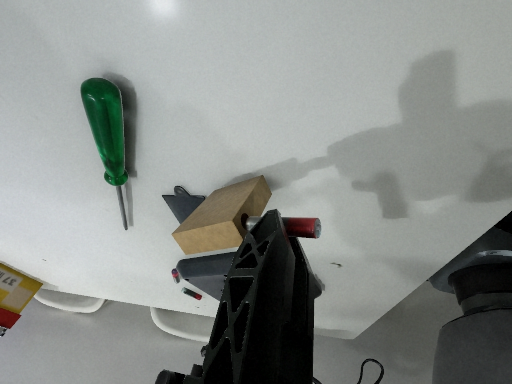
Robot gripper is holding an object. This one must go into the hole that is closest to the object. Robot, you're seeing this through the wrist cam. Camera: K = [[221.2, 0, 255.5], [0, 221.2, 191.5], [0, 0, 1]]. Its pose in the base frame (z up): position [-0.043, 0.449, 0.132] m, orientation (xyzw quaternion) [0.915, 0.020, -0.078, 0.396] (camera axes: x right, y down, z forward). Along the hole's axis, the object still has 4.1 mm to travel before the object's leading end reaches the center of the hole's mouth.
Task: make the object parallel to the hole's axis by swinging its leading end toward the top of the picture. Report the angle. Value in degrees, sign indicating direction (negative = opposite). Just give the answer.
-11
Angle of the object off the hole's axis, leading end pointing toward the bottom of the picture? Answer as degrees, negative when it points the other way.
-11
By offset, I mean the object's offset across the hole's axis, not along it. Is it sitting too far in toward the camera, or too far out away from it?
Too far in toward the camera
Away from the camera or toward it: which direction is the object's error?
Toward the camera.
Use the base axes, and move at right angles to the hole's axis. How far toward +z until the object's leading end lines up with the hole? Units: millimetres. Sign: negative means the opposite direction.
-3.8
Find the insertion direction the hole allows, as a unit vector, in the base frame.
[-0.88, -0.48, 0.00]
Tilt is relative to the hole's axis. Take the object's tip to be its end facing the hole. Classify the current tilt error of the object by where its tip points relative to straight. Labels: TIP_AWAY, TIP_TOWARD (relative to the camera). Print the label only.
TIP_AWAY
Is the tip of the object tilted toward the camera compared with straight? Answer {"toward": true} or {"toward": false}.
{"toward": false}
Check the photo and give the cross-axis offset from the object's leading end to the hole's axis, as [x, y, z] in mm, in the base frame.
[0.2, -0.4, -3.8]
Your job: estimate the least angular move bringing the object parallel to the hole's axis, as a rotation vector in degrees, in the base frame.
[-7, 13, 0]
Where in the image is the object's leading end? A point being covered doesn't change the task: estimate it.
(249, 224)
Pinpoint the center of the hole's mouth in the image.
(245, 221)
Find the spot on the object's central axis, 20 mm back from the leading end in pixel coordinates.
(277, 226)
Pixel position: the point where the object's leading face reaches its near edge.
(244, 225)
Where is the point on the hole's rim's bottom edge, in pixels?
(247, 230)
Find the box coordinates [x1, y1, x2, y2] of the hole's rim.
[240, 213, 250, 230]
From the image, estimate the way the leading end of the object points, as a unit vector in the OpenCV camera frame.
[-0.79, 0.06, 0.61]
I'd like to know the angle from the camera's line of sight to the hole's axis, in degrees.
58
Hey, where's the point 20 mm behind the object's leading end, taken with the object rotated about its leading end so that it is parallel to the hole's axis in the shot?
(279, 218)
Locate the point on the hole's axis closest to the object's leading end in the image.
(251, 220)
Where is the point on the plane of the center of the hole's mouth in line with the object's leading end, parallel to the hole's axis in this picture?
(244, 226)
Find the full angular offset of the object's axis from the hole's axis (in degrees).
14
